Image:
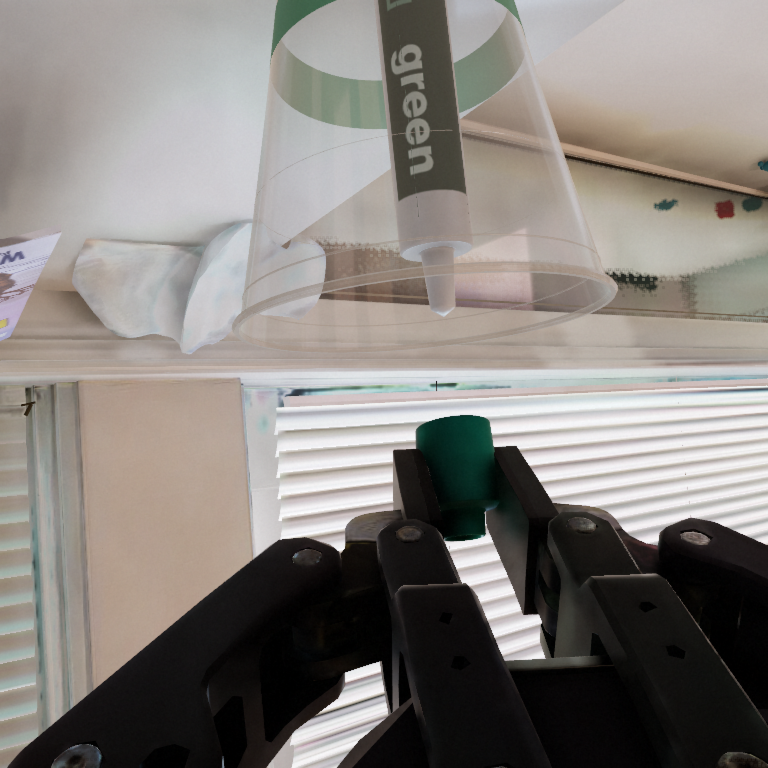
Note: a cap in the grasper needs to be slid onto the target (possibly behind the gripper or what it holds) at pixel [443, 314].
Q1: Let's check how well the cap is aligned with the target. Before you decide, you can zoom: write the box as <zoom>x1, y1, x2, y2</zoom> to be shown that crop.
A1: <zoom>250, 210, 610, 570</zoom>
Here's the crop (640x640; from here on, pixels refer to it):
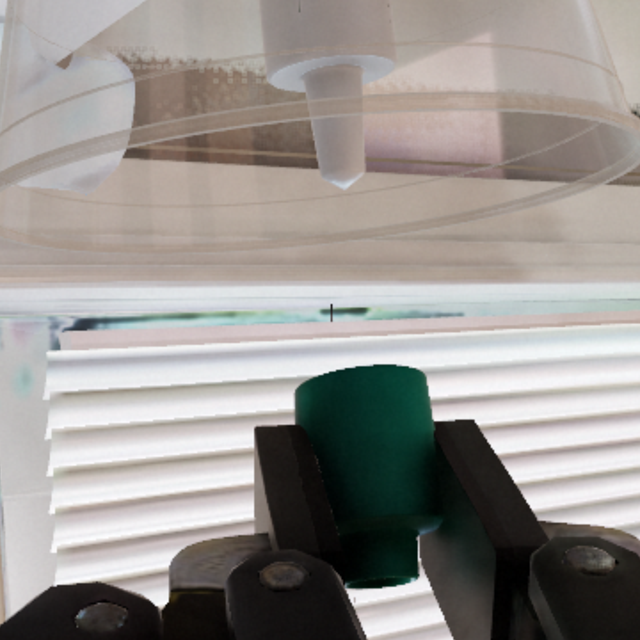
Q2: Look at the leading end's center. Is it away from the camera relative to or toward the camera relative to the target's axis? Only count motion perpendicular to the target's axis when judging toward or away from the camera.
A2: away
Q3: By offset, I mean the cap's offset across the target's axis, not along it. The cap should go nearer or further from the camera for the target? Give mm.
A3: Nearer, 5.4 mm.
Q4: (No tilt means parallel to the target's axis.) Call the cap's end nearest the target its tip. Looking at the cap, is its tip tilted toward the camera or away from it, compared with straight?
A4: away
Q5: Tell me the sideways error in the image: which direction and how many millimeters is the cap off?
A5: Left, 0.6 mm
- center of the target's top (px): [344, 185]
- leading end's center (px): [359, 382]
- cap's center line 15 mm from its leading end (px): [369, 490]
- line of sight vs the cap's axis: 72°
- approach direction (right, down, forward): [-0.09, -0.99, 0.10]
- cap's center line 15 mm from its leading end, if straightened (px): [370, 492]
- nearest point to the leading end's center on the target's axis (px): [364, 380]
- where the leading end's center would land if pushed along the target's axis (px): [340, 193]
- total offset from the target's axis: 5.4 mm
